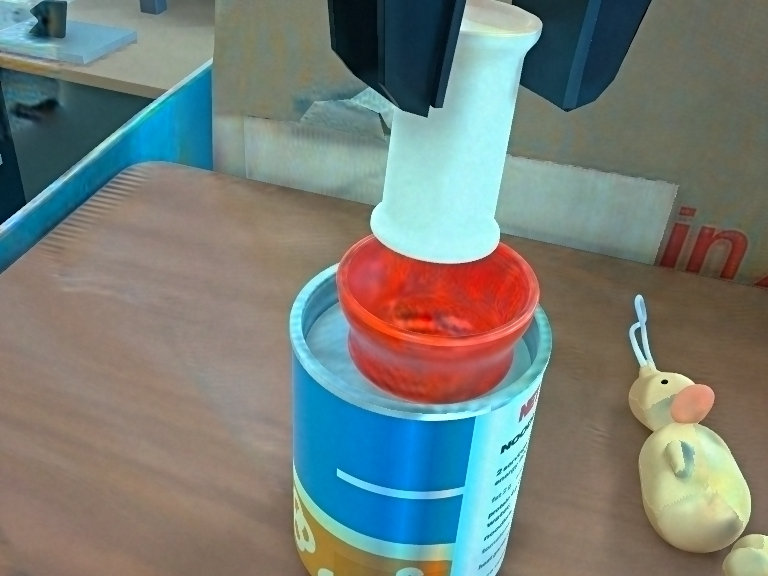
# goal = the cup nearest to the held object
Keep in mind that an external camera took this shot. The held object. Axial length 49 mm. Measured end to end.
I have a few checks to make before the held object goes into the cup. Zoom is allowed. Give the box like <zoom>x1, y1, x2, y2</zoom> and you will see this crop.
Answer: <zoom>240, 0, 710, 470</zoom>
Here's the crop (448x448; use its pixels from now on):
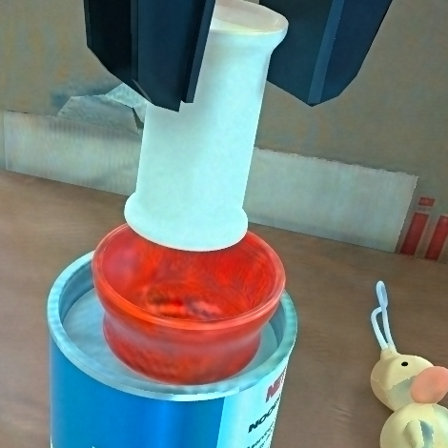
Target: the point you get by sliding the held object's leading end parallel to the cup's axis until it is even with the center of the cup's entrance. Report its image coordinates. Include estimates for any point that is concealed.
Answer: [181, 262]
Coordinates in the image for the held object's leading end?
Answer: [185, 220]
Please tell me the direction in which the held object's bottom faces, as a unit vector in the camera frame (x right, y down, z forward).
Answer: [-0.11, 0.85, 0.52]
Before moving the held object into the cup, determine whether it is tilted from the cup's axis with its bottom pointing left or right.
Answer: Left
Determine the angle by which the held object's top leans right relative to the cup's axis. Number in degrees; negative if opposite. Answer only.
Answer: 3
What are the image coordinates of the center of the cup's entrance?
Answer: [189, 263]
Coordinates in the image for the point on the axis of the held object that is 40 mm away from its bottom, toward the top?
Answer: [211, 55]
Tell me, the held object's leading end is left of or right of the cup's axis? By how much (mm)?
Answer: Left, 2.0 mm
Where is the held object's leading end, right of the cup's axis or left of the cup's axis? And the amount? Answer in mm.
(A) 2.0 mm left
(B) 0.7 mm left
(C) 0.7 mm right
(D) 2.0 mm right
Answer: A
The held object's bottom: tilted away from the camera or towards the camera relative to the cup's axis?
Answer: Towards
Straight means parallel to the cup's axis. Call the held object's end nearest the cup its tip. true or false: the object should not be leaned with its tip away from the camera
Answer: false
